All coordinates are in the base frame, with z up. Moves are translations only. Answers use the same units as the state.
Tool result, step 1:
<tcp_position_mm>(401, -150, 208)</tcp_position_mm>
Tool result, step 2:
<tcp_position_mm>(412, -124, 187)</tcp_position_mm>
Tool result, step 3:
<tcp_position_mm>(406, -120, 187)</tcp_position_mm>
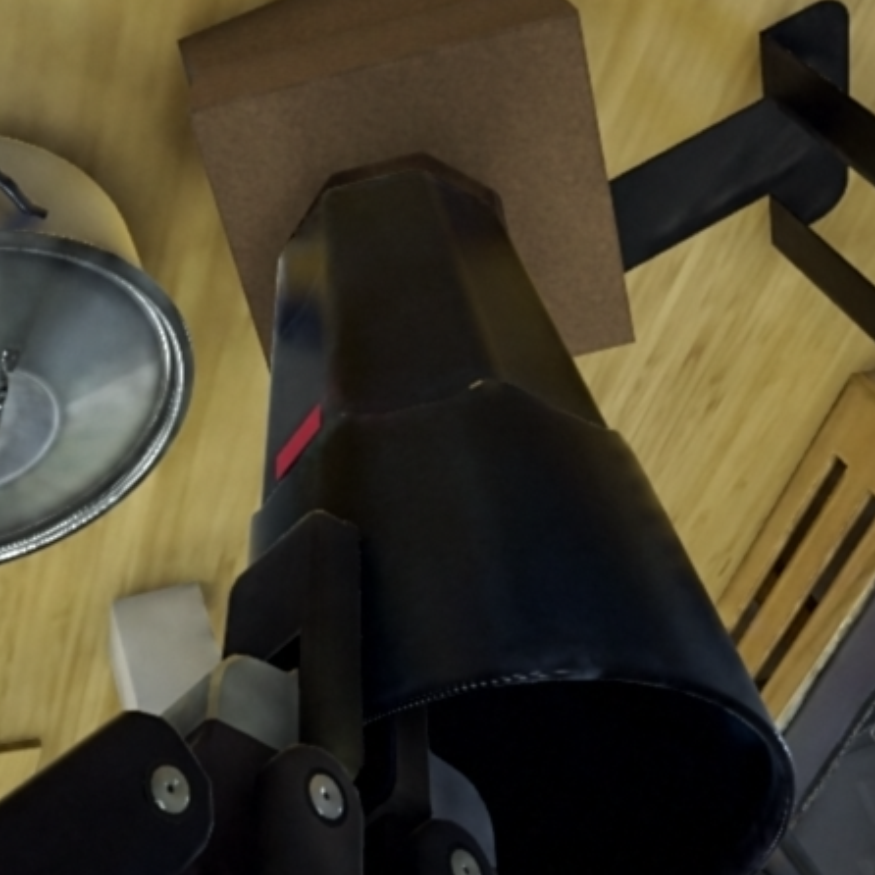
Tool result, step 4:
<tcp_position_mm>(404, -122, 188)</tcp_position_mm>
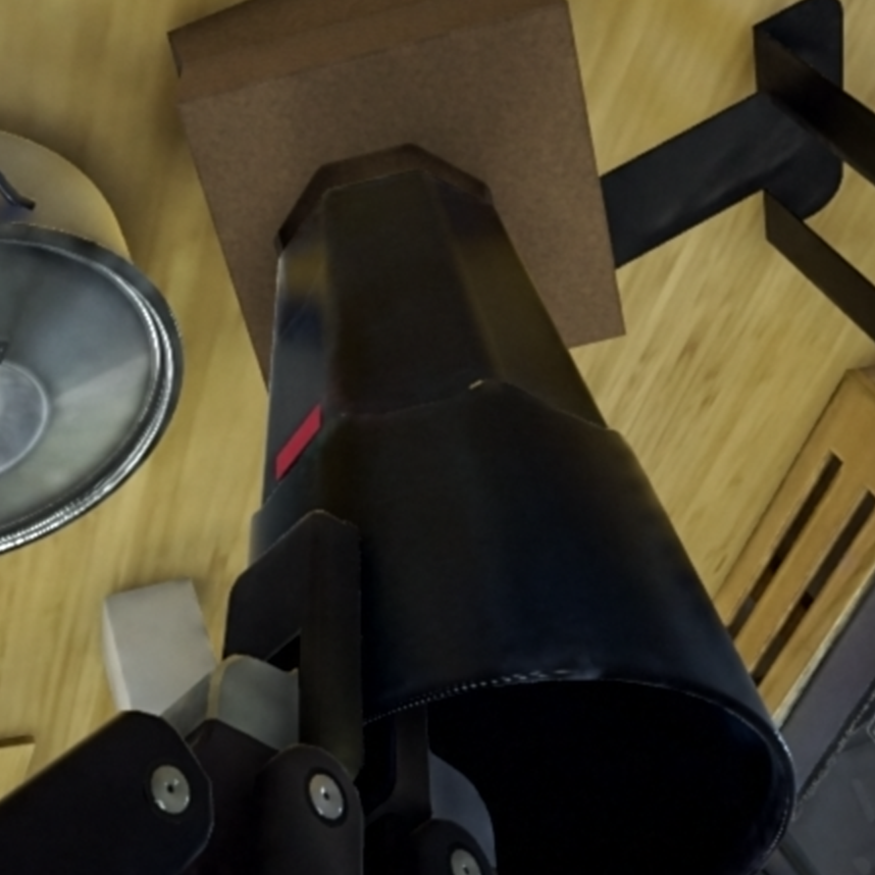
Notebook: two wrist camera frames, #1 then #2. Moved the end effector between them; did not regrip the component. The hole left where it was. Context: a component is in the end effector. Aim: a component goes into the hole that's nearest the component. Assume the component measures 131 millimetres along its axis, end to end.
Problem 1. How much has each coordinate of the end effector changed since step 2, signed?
(-8, 2, 1)
